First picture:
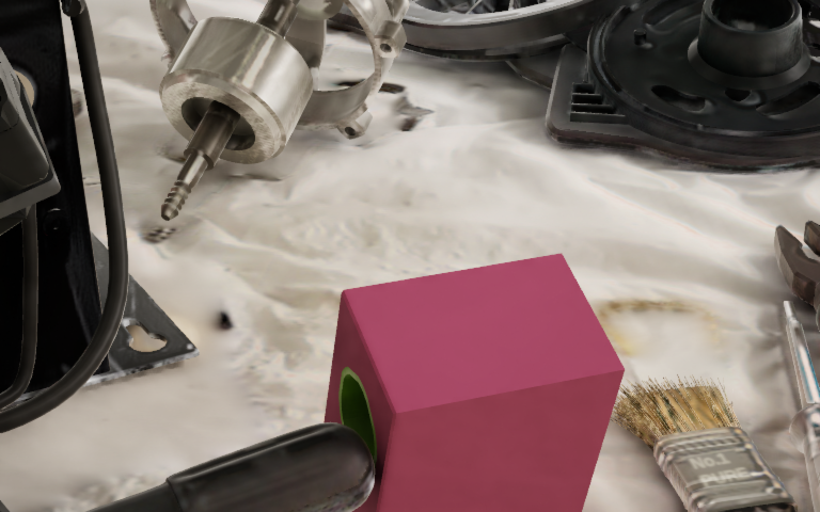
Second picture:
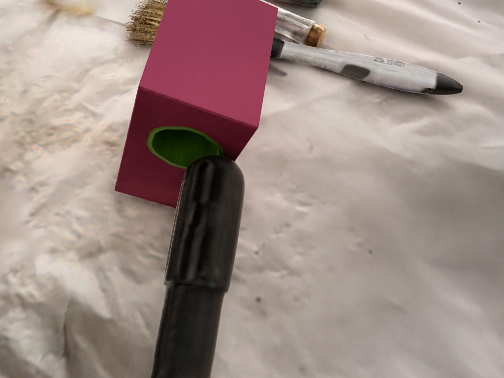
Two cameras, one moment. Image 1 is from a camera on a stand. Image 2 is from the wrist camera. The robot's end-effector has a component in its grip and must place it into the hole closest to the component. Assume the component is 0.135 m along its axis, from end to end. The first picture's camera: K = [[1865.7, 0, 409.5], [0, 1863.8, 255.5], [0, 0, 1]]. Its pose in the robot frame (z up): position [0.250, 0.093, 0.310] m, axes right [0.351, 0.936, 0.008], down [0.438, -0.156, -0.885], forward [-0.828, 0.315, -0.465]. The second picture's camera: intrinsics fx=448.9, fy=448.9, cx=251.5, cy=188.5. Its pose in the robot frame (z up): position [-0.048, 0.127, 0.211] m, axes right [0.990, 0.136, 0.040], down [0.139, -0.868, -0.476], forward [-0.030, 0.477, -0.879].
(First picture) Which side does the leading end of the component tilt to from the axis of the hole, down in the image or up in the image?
Up

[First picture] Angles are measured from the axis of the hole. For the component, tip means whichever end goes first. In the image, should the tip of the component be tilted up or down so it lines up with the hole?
down

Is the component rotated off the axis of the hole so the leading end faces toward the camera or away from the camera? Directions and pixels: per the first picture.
Toward

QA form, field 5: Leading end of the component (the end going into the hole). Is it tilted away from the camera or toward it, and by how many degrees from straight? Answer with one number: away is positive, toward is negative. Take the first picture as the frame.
-4°

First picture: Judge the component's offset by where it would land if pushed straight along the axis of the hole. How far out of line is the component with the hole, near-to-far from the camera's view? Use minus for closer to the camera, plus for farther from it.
-8 mm

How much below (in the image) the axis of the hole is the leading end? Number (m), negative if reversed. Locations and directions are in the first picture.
0.007

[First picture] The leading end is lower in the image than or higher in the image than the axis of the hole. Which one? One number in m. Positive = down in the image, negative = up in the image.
0.007
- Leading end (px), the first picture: (367, 455)
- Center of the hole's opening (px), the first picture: (357, 424)
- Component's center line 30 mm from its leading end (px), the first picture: (236, 503)
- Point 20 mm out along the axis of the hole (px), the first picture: (269, 441)
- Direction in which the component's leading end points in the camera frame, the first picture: [0.92, -0.31, 0.25]
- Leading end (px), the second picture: (217, 159)
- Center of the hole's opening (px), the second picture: (185, 149)
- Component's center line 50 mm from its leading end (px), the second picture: (193, 316)
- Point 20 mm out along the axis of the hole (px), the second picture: (171, 203)
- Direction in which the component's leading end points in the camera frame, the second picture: [0.12, -0.94, 0.33]
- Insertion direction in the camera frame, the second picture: [0.14, -0.87, 0.48]
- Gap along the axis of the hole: 0.001 m
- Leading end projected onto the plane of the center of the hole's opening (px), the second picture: (218, 155)
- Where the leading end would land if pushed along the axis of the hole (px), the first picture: (374, 454)

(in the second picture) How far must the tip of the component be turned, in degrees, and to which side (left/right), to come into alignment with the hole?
3 degrees, right

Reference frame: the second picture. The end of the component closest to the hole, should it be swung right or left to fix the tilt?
It should be swung right.

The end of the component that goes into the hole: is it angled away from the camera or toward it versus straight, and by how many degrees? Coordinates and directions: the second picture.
Toward the camera, 9°

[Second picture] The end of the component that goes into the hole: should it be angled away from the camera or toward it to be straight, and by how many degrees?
Away from the camera, 9°
